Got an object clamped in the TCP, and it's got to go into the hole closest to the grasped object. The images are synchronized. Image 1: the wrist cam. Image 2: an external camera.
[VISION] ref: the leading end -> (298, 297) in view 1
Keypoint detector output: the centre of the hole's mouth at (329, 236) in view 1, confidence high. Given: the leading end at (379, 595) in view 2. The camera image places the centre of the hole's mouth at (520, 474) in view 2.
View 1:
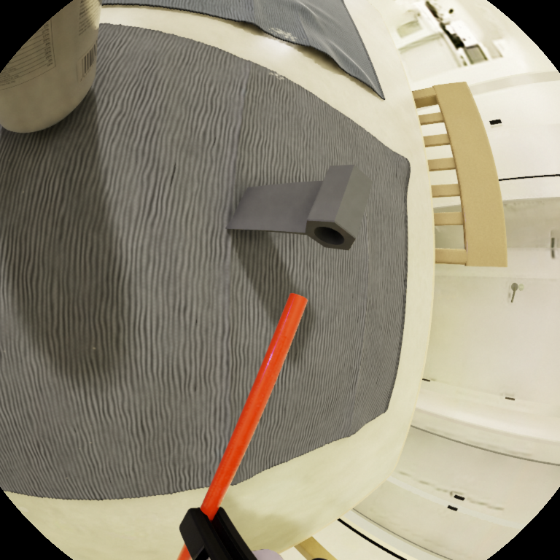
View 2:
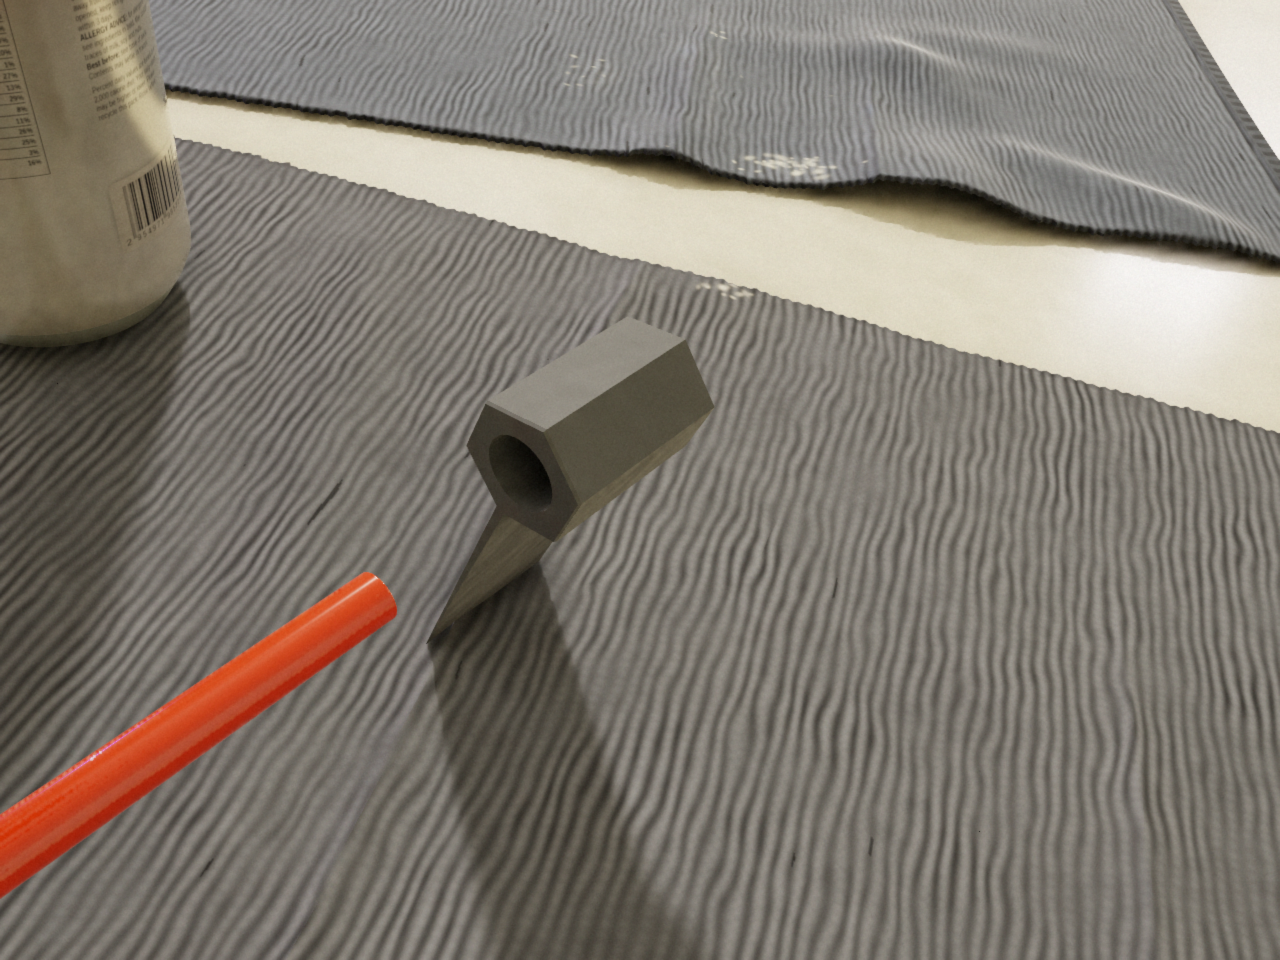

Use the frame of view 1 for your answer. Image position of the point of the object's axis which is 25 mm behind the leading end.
(274, 358)
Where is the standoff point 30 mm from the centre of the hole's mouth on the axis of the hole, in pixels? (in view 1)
(302, 305)
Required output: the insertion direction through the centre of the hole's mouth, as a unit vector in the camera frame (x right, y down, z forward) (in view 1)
[0.38, -0.89, 0.24]
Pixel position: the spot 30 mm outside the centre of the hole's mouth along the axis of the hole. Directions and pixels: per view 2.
(356, 584)
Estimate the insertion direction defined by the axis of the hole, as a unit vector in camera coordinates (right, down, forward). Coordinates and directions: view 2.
[0.65, -0.48, 0.60]
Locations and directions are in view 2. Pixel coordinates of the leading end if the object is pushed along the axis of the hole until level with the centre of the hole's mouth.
(521, 497)
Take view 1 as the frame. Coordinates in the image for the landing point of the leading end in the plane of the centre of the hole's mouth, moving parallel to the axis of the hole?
(322, 237)
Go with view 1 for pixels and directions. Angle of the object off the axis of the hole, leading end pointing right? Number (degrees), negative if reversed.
-0.9
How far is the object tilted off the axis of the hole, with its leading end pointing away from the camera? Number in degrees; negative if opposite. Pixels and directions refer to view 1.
0.2
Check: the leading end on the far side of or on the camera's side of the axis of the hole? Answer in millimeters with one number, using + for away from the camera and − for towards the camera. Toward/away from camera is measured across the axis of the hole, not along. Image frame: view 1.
3.7
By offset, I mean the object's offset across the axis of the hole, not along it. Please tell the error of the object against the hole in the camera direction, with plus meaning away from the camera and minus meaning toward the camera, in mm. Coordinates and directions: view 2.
+3.3 mm
